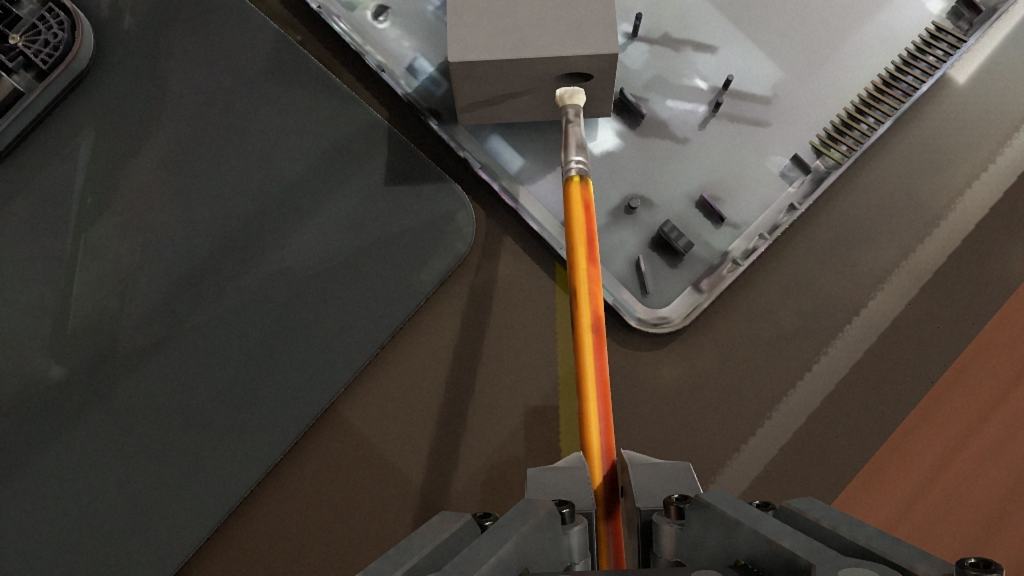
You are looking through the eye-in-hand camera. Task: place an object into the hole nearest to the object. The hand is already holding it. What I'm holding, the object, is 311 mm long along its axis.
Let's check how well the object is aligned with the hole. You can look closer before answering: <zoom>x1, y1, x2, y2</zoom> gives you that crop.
<zoom>490, 30, 650, 190</zoom>
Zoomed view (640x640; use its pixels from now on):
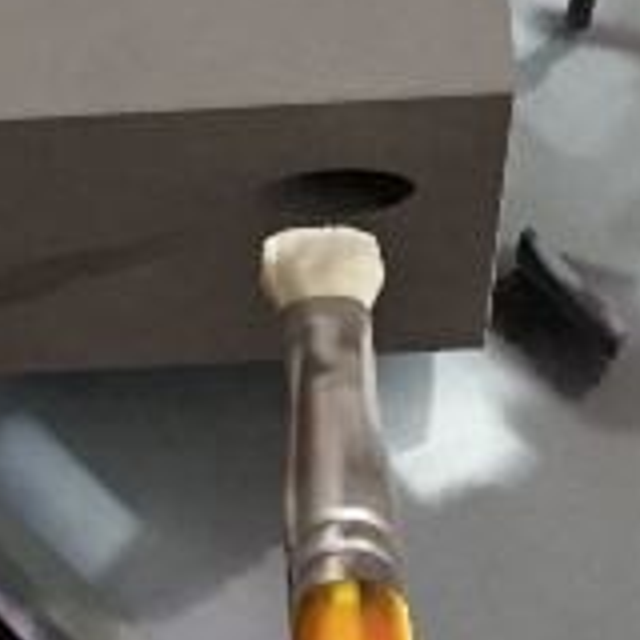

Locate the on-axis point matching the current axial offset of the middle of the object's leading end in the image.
(338, 240)

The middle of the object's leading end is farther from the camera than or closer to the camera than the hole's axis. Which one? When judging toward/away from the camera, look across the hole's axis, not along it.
closer

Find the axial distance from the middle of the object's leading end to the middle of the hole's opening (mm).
5

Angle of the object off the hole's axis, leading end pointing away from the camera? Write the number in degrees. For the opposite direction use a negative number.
18

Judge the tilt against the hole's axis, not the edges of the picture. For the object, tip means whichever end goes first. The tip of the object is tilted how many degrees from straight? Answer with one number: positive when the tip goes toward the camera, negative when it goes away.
-18°

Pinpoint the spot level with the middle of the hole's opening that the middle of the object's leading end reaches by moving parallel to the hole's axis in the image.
(315, 182)

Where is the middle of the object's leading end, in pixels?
(319, 230)

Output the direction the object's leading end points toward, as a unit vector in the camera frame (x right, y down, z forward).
[-0.01, -0.78, 0.63]

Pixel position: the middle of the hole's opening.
(335, 192)

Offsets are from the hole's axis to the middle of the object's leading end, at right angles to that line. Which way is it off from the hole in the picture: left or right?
Left

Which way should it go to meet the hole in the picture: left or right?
Right

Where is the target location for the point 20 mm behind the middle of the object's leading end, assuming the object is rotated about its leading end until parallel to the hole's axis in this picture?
(334, 447)

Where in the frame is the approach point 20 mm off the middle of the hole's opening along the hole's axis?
(350, 407)
